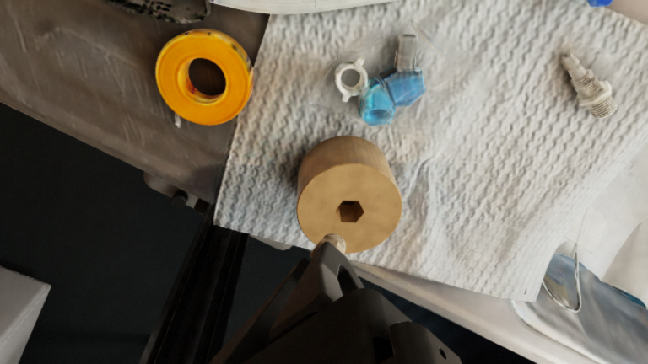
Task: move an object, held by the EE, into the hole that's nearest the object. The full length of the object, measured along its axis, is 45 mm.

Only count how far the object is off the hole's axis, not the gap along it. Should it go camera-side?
No.

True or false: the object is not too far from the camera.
True

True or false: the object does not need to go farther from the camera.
False

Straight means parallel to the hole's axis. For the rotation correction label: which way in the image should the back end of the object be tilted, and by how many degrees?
Right, 12.5°

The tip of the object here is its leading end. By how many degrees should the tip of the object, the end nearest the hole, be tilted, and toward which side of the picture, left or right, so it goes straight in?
12.5° to the left

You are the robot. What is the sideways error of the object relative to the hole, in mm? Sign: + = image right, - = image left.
-11 mm

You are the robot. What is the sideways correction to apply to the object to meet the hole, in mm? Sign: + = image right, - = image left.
+11 mm

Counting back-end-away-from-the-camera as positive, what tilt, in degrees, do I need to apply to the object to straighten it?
18.1 degrees

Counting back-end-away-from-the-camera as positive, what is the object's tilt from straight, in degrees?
-18.1 degrees

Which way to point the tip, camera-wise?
Toward the camera.
